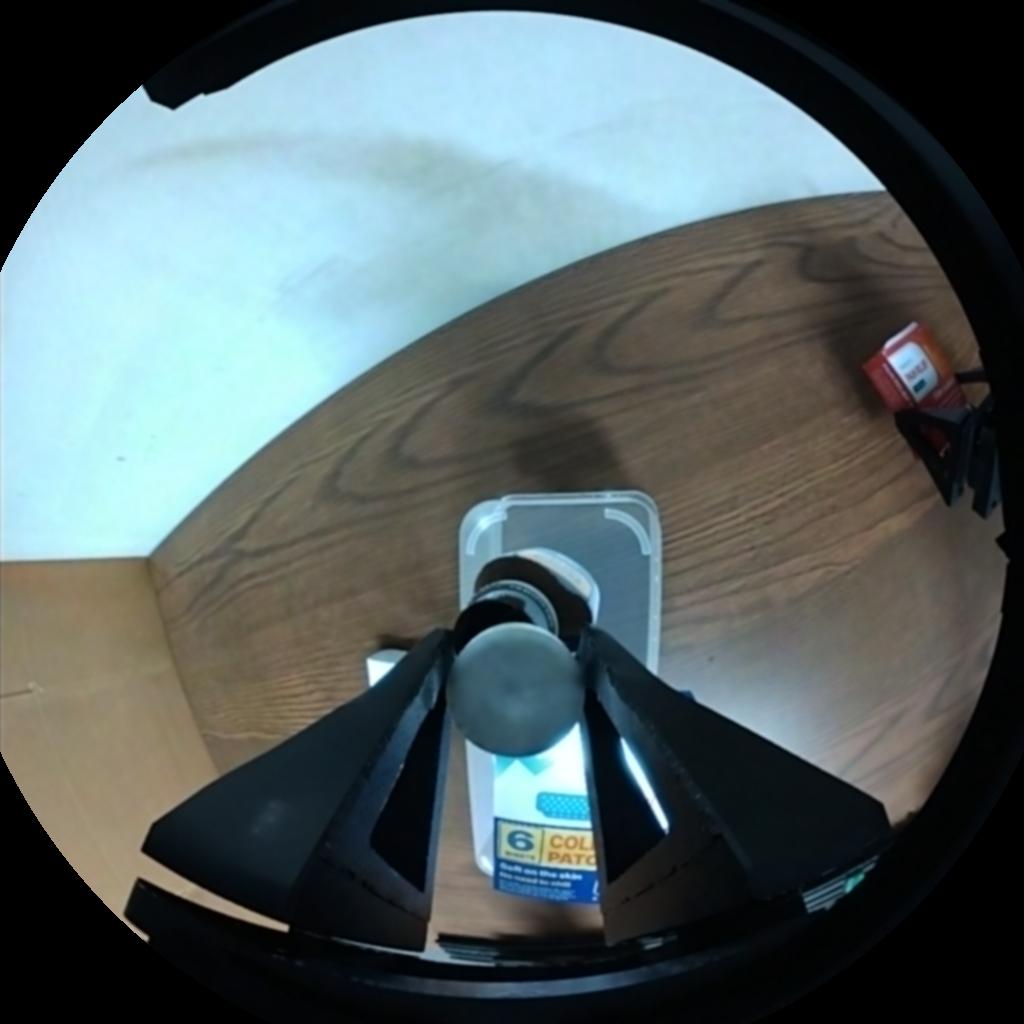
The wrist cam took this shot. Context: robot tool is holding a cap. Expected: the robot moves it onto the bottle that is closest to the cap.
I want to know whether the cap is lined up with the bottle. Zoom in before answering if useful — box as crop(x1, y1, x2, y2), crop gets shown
crop(390, 500, 660, 770)
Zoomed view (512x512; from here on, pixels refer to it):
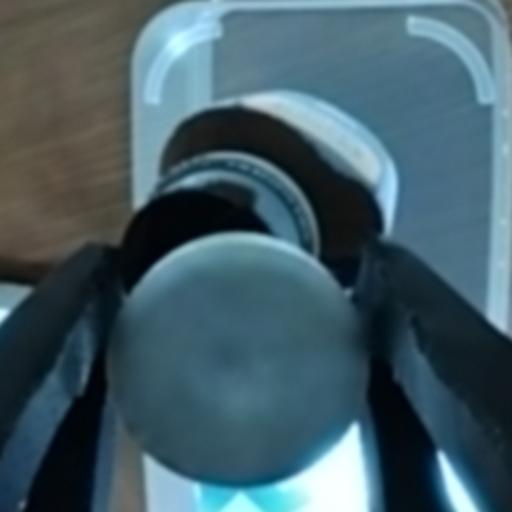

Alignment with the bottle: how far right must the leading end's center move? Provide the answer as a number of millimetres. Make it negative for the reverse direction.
-8.7

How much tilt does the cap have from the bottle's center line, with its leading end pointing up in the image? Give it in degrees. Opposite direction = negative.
-11

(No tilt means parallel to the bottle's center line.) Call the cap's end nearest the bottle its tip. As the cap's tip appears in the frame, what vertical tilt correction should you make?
Tip tilted up

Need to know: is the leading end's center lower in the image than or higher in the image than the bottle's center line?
Lower

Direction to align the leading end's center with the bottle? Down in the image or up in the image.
Up

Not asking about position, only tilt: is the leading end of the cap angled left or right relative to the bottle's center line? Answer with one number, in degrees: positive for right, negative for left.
-14

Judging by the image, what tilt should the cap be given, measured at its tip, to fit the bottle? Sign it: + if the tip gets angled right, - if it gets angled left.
14°
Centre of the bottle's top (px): [195, 271]
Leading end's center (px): [238, 346]
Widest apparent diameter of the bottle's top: 174 px
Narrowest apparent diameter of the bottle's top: 156 px
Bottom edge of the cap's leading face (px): [237, 452]
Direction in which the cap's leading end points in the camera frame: [0.01, 0.23, 0.97]
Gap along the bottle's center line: 9.0 mm
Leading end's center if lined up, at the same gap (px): [174, 290]
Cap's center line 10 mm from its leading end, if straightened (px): [216, 376]
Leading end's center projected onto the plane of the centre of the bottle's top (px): [254, 322]
